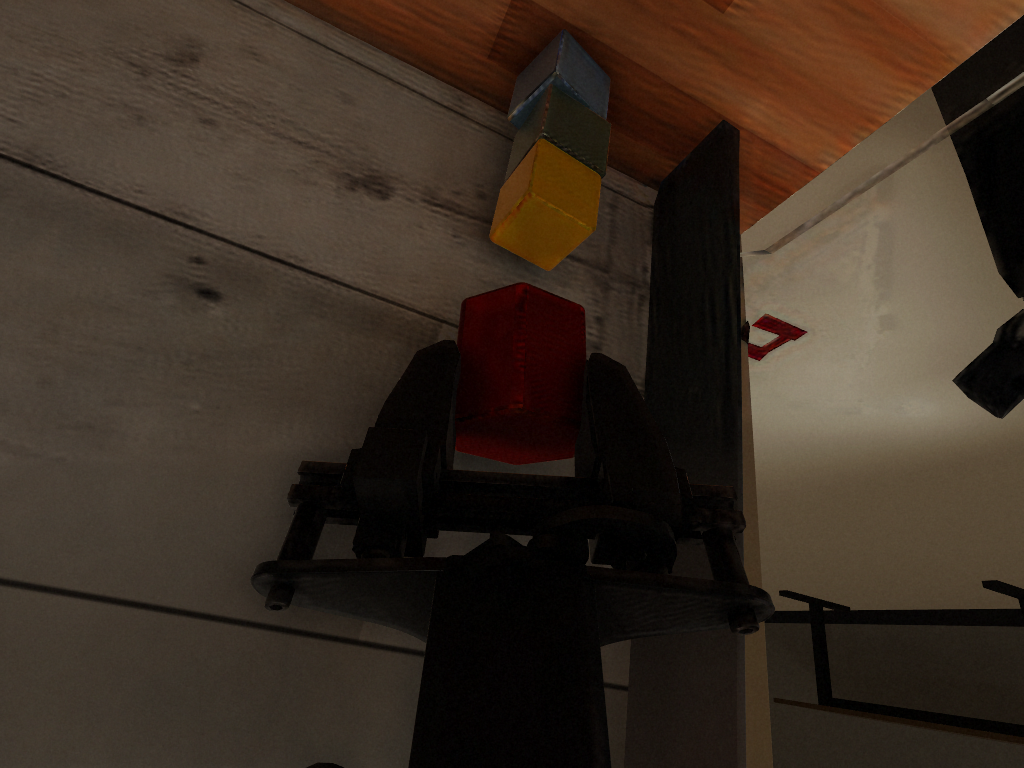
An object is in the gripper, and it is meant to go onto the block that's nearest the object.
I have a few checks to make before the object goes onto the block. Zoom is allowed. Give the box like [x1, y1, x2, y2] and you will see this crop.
[290, 90, 710, 510]
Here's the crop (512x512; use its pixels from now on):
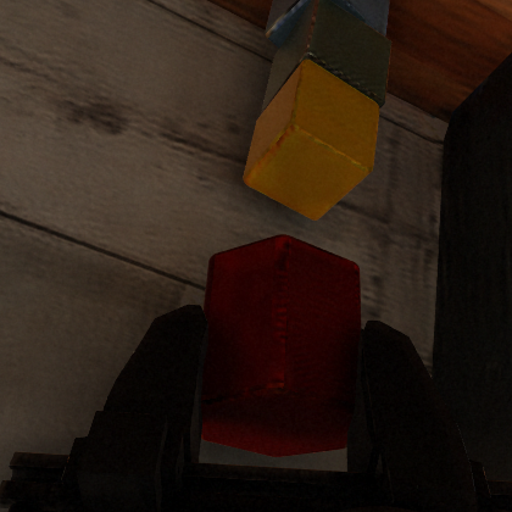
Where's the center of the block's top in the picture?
[304, 178]
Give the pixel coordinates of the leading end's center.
[282, 283]
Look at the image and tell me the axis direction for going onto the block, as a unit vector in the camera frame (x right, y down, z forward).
[0.16, -0.87, 0.46]
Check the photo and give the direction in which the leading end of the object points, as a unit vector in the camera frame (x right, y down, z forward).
[0.04, -0.88, 0.47]
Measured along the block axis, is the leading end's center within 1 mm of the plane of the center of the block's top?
No
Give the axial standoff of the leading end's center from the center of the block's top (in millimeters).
41.7
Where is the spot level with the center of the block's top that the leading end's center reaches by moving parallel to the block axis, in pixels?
[303, 166]
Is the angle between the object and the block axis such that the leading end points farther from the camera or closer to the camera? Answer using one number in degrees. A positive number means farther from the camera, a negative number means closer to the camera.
0.9
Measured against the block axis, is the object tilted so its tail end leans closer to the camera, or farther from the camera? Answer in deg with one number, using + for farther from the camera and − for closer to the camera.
-0.9
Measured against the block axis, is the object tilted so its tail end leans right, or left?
Right
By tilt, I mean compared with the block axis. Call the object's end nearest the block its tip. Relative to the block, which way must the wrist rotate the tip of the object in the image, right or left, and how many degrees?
Right, 6.4 degrees
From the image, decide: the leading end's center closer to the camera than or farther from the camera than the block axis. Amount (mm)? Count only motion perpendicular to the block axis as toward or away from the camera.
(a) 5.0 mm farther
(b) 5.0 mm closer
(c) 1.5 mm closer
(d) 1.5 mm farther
b
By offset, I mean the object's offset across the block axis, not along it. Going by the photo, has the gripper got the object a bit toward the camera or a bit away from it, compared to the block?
A bit toward the camera, 5.0 mm.
